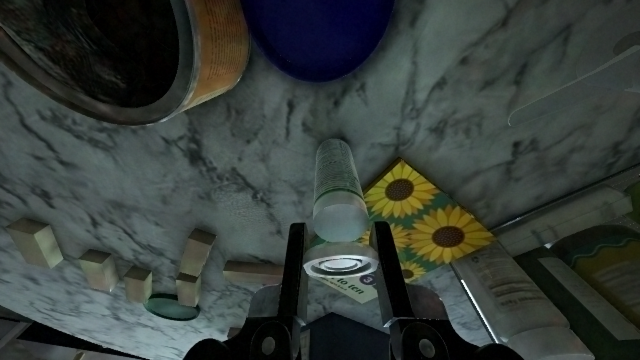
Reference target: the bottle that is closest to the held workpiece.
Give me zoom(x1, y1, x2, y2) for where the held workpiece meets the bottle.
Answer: zoom(270, 160, 410, 300)
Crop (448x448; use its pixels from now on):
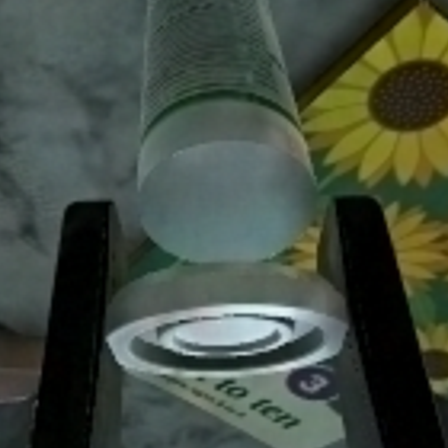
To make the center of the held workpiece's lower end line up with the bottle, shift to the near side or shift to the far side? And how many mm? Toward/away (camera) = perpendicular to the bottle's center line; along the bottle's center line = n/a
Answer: near side, 2.3 mm
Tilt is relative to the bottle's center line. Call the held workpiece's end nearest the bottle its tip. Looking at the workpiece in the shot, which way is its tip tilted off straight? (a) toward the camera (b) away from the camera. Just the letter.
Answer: a
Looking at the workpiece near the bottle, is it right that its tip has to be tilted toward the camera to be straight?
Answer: No
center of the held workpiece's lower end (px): [222, 303]
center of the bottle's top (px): [227, 208]
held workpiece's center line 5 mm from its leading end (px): [226, 340]
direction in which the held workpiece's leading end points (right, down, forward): [-0.02, -0.77, 0.64]
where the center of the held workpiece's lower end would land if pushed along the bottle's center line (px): [216, 219]
